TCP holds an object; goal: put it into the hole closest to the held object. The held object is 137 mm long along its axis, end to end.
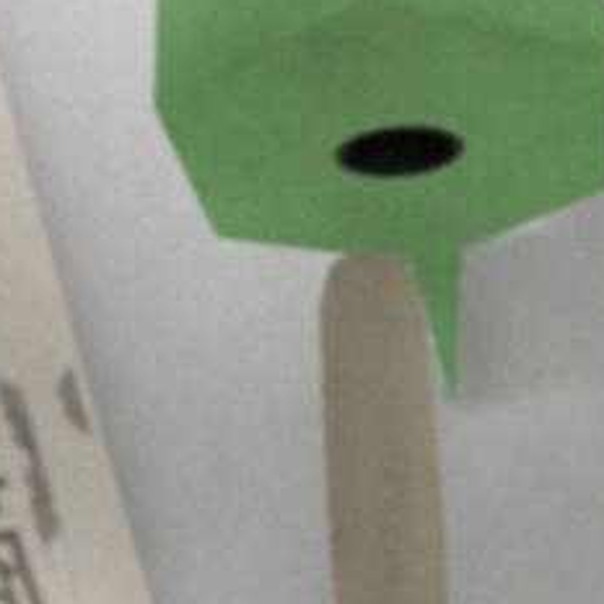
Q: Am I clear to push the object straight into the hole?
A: Not yet. Move the object 5 mm right and 4 mm to the far side. Then guide it straight in.
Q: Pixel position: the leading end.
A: [367, 256]
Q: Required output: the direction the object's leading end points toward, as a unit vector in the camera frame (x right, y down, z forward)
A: [-0.05, -0.89, 0.45]
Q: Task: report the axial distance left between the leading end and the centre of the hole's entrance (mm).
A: 16
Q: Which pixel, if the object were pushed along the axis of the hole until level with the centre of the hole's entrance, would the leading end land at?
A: [358, 138]
